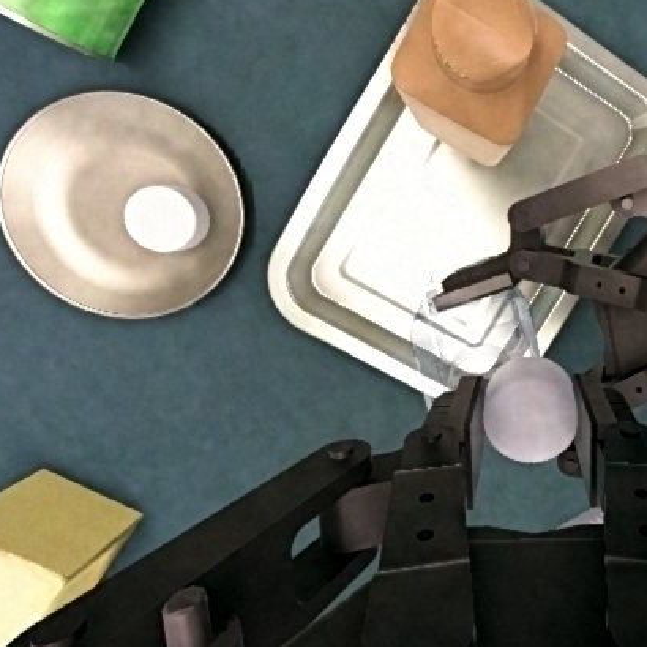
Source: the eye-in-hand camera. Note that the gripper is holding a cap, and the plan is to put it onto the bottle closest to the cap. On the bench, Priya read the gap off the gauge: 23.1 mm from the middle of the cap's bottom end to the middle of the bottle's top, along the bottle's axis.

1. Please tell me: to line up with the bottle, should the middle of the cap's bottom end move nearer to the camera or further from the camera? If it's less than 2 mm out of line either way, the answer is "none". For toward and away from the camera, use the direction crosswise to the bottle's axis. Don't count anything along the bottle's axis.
nearer
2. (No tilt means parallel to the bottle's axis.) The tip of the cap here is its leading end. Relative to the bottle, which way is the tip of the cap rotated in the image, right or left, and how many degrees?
Right, 7 degrees
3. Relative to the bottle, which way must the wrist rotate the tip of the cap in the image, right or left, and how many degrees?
Left, 7 degrees
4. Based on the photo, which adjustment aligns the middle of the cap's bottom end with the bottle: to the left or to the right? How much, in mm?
14.6 mm left
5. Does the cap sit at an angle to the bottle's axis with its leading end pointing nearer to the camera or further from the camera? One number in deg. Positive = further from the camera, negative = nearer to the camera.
-3
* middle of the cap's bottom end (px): (530, 397)
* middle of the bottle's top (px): (481, 372)
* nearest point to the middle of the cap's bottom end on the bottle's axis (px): (484, 397)
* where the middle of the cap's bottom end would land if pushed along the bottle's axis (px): (521, 372)
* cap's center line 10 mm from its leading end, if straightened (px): (534, 410)
